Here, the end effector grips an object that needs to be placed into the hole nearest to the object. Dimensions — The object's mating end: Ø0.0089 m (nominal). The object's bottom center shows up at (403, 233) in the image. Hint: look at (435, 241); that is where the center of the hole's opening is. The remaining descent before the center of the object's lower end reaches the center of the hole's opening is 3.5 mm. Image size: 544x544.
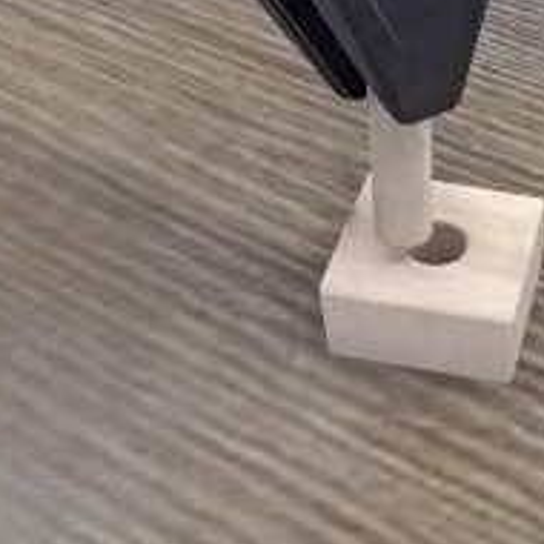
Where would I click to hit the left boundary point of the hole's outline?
(404, 242)
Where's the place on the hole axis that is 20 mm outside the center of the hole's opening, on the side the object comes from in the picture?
(432, 137)
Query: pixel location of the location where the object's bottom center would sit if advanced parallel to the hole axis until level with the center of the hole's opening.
(404, 250)
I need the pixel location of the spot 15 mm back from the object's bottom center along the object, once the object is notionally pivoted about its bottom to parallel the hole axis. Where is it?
(398, 155)
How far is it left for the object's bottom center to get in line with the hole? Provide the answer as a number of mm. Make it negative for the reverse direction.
-5
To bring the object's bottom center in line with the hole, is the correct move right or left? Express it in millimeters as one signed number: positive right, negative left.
5
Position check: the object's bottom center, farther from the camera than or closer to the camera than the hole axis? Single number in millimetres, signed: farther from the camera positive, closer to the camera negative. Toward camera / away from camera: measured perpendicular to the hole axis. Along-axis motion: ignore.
-2
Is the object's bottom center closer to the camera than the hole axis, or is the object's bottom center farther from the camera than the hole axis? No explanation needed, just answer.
Closer
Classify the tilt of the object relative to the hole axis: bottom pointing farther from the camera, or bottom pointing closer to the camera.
Closer
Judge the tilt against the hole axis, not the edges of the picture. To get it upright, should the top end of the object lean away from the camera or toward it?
toward
